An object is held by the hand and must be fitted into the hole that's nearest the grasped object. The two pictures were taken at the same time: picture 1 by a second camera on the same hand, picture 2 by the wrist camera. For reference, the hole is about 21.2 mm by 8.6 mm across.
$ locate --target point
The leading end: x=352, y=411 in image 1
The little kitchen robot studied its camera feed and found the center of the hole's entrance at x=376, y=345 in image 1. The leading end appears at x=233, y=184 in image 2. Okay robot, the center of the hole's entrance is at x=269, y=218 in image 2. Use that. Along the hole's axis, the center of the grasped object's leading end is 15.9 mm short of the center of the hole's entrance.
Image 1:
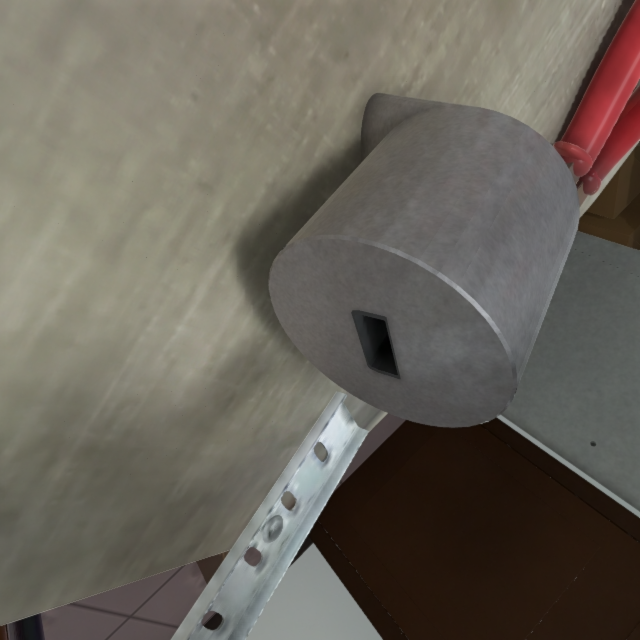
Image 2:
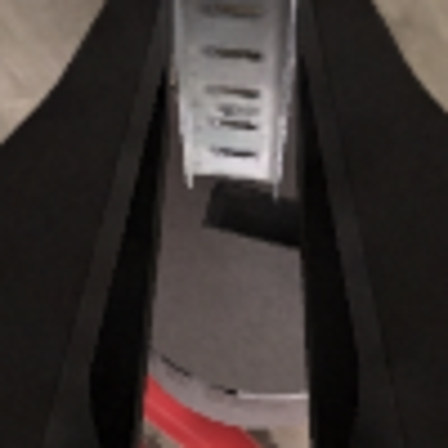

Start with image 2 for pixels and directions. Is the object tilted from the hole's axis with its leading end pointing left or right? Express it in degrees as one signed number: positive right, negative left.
1

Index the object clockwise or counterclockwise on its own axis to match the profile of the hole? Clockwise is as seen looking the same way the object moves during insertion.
Clockwise

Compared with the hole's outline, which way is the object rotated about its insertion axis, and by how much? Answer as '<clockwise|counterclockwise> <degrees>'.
counterclockwise 8

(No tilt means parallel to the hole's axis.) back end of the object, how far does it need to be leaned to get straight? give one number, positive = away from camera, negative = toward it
-2°

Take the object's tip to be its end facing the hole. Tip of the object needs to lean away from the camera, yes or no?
Yes

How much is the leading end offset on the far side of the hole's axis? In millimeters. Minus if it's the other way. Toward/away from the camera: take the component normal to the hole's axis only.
0.9

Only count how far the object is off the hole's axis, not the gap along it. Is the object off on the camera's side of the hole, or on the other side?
the other side
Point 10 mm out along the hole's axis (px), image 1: x=357, y=375
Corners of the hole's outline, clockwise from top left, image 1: x=353, y=312, x=385, y=320, x=398, y=375, x=369, y=366
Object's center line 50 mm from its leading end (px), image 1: x=223, y=618
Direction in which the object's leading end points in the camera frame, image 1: [0.54, -0.70, 0.47]
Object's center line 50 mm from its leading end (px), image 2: x=233, y=66
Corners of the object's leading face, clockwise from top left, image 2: x=190, y=169, x=279, y=179, x=277, y=198, x=187, y=188
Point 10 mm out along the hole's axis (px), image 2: x=272, y=203
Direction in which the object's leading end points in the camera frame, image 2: [0.06, 0.42, 0.91]
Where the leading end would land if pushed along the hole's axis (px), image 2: x=231, y=207
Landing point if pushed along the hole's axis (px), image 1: x=381, y=363

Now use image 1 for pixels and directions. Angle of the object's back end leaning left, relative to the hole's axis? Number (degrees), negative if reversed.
1
